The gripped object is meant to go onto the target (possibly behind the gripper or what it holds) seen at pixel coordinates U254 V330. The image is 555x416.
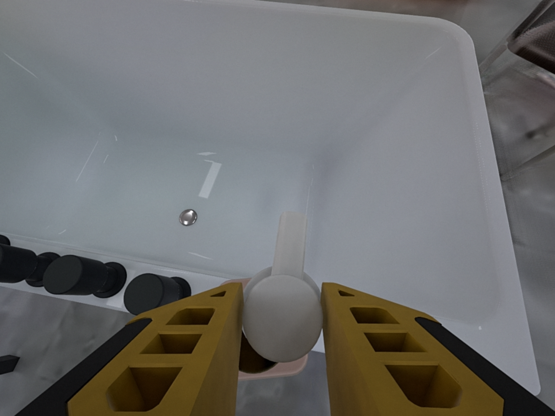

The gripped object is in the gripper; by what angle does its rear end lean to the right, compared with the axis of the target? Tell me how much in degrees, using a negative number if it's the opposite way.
0
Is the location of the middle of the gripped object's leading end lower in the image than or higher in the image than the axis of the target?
higher
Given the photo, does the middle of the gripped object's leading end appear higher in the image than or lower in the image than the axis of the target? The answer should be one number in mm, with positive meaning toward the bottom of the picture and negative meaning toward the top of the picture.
-11
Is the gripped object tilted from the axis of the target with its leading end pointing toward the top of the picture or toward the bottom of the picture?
up
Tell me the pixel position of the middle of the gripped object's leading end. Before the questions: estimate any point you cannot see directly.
[281, 308]
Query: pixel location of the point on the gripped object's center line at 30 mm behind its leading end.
[282, 313]
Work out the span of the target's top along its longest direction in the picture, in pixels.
84 px
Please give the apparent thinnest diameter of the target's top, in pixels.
74 px
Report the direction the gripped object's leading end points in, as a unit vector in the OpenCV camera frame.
[0.01, 0.34, 0.94]
